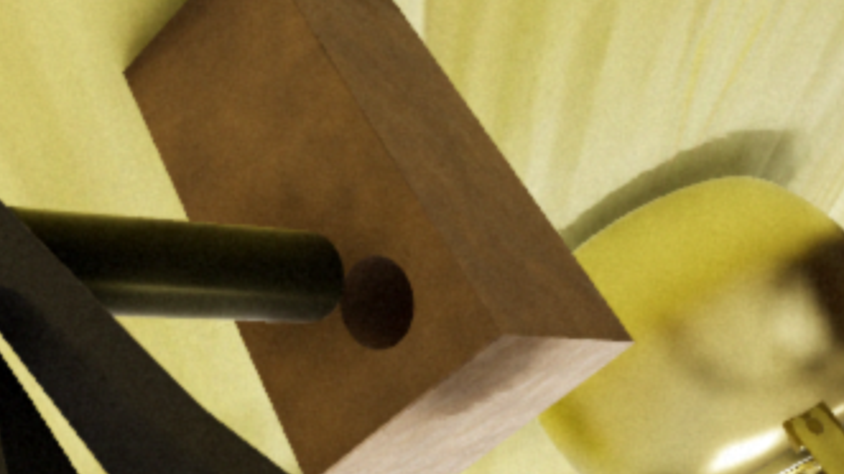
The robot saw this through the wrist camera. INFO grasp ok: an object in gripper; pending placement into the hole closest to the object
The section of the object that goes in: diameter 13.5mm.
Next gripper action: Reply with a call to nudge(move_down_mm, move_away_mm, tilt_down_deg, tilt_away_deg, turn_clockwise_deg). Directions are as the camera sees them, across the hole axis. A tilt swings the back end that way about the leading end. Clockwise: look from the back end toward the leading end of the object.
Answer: nudge(3.0, -4.2, -2, 0, 0)
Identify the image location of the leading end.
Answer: [311, 276]
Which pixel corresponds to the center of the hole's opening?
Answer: [376, 302]
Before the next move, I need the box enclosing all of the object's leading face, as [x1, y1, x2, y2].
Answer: [278, 231, 347, 322]
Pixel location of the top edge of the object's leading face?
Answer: [312, 231]
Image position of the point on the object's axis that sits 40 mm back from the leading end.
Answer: [119, 270]
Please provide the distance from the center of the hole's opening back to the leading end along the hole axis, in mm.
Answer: 11.3 mm
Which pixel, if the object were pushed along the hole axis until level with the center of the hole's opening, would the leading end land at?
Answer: [355, 280]
